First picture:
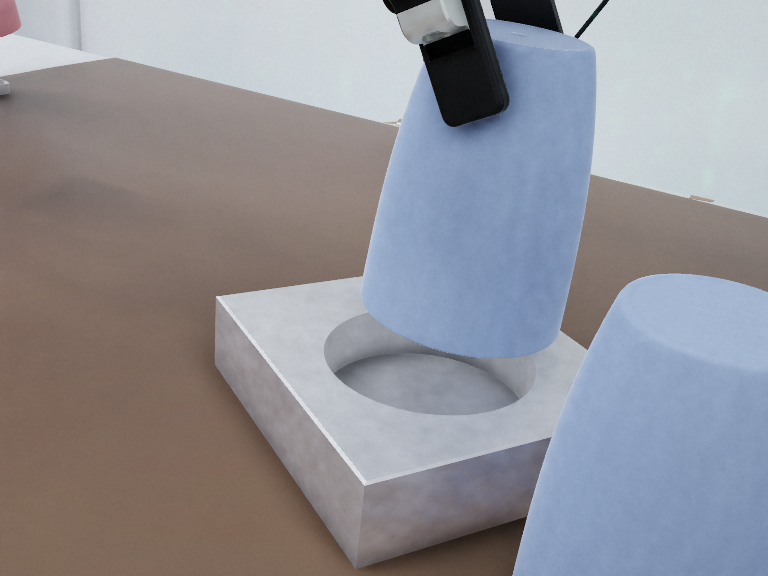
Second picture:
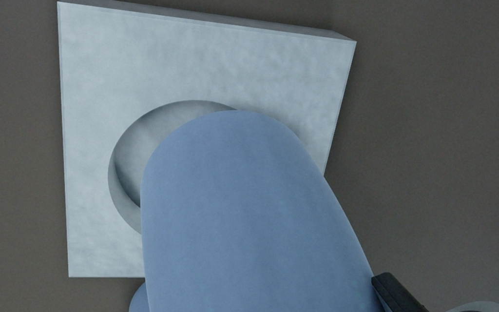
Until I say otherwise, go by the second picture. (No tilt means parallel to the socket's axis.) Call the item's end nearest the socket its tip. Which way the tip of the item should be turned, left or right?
It should be turned to the right.
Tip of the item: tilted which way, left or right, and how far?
3° to the left
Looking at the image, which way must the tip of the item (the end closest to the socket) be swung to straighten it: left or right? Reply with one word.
right
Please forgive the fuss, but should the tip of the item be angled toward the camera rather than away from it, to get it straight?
No
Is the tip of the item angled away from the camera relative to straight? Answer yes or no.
no
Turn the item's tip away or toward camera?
away
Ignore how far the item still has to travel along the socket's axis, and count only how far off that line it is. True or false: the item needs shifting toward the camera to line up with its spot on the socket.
False
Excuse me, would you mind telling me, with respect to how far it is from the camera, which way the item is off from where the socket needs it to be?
Too near the camera
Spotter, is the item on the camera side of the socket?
Yes
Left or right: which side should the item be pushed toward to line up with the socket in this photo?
left
